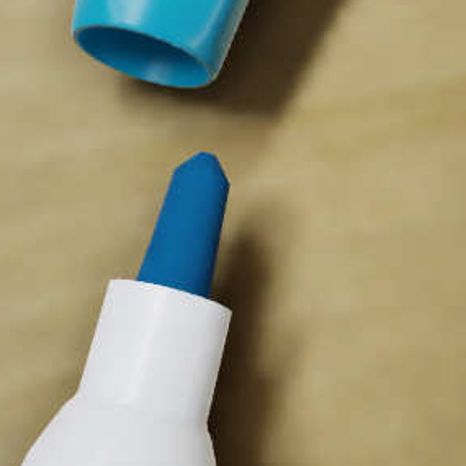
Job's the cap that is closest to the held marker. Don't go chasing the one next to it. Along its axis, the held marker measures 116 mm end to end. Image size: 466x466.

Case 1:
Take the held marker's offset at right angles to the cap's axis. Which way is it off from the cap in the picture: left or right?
Right

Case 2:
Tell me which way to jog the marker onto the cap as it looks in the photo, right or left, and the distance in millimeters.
Left, 7.2 millimeters
